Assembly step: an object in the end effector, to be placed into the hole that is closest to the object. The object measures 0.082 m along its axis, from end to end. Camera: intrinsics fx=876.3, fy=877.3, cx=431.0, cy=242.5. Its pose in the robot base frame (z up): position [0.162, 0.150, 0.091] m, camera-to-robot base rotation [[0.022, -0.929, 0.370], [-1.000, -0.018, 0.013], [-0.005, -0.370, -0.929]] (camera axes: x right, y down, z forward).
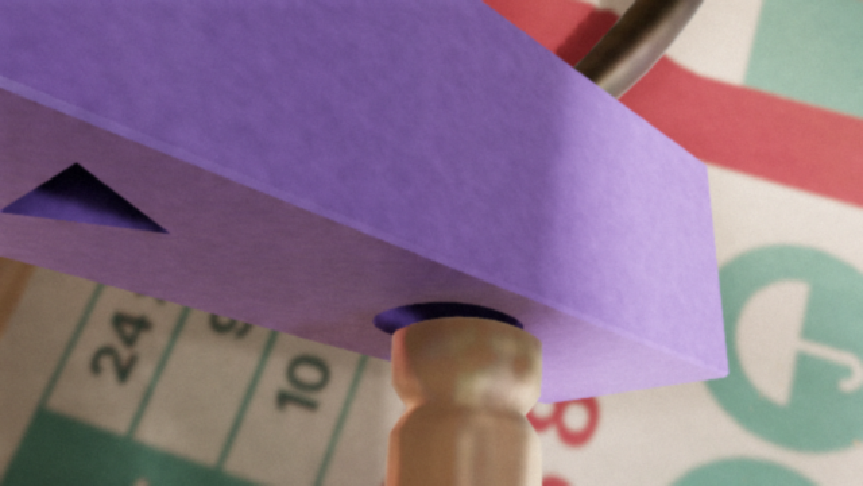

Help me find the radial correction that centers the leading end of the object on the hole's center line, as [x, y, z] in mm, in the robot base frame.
[0.0, 1.9, -2.7]
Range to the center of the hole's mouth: 9.0 cm
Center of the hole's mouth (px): [448, 325]
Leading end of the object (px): [468, 337]

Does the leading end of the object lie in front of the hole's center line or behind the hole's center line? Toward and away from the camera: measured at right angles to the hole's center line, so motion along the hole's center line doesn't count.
In front

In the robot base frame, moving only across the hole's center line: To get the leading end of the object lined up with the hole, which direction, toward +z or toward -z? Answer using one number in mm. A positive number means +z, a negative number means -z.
-2.7
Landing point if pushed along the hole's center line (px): [468, 318]
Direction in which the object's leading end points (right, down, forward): [0.04, -0.93, 0.37]

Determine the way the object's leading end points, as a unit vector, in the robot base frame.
[1.00, -0.02, 0.00]
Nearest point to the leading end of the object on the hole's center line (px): [448, 343]

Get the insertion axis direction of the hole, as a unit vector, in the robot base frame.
[1.00, 0.00, 0.00]

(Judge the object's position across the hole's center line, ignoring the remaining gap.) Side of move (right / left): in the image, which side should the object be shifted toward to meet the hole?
Left
